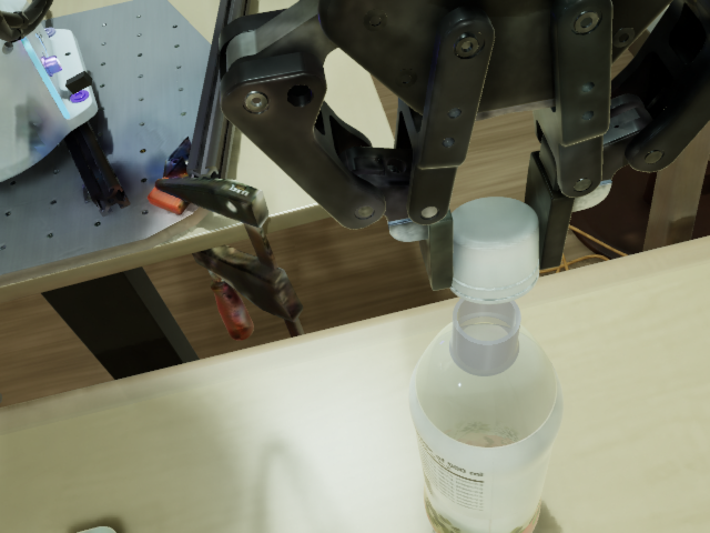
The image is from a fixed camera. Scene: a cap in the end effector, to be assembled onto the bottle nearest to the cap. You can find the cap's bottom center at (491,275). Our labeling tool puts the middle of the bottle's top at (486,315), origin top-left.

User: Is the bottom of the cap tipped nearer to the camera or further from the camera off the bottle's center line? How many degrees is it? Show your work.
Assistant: If it were straight, the cap would be seen about 37° from end-on
It's seen about 51° from end-on
Its rear end leans 51 - 37 = 14° further from the camera, so its bottom points nearer to the camera
Answer: nearer, 14 deg

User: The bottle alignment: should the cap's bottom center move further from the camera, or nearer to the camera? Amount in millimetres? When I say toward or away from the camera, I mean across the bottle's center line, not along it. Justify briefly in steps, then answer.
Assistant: Bottom at (491,275), bottle at (486,315)
Gap along the axis ≈ 22.2 mm
Pushed straight on, it lands at (490,311)
Its miss has a component of 4.1 px further from the camera
Scale that way ≈ 2.25 px/mm
Offset = 4.1 / 2.25 = 1.8 mm
Answer: nearer, 1.8 mm

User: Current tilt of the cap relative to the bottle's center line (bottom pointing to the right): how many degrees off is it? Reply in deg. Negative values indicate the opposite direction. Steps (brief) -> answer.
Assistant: Bottom at (491,275)
20 mm back along its center line: (489,227)
If it were straight, that would be at (493,237)
The difference has a component of 4.2 px to the left
At about 3.16 px/mm, that's 4.2 / 3.16 = 1.3 mm
Its rear end leans asin(1.3 / 20) = 4° that way, so its bottom points to the right
Answer: 4

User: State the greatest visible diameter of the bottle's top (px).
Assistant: 69 px

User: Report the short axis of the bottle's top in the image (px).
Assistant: 56 px

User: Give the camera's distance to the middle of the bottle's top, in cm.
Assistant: 24.9 cm

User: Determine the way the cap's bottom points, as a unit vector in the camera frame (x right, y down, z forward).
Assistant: [0.16, 0.79, 0.60]

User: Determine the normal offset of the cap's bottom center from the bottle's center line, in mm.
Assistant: 2.3 mm
